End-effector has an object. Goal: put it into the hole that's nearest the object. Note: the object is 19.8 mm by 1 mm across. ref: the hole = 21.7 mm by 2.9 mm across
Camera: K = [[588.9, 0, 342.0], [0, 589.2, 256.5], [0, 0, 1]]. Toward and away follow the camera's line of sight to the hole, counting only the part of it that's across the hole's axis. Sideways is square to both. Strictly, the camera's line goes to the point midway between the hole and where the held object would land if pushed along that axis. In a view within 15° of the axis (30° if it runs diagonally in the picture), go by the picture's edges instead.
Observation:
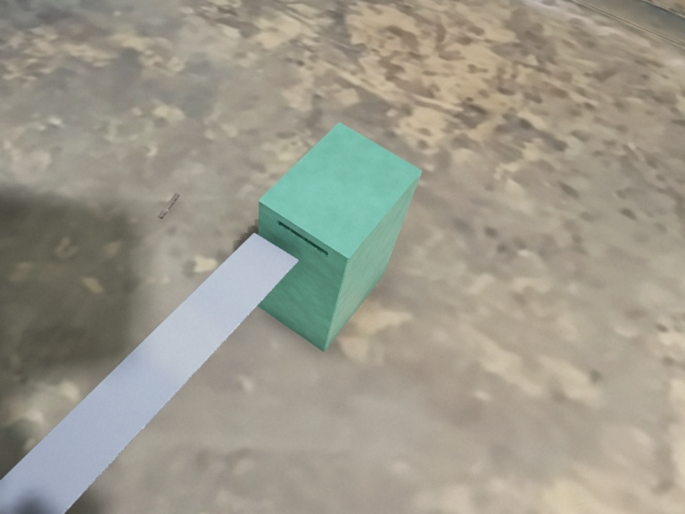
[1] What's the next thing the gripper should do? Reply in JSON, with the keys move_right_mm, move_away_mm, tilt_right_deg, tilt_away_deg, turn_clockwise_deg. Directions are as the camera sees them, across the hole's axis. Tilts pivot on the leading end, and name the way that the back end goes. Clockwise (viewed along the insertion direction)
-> {"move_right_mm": 4.5, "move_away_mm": -9.1, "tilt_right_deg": 1, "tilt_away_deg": -1, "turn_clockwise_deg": 5}
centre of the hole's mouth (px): (301, 238)
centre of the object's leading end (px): (275, 246)
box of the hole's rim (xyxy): [276, 219, 328, 257]
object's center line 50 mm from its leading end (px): (174, 350)
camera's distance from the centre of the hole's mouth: 20.2 cm
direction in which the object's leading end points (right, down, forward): [0.57, -0.65, 0.50]
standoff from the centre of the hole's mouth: 4.4 mm
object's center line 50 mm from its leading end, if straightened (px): (176, 352)
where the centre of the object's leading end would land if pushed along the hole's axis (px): (283, 238)
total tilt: 1°
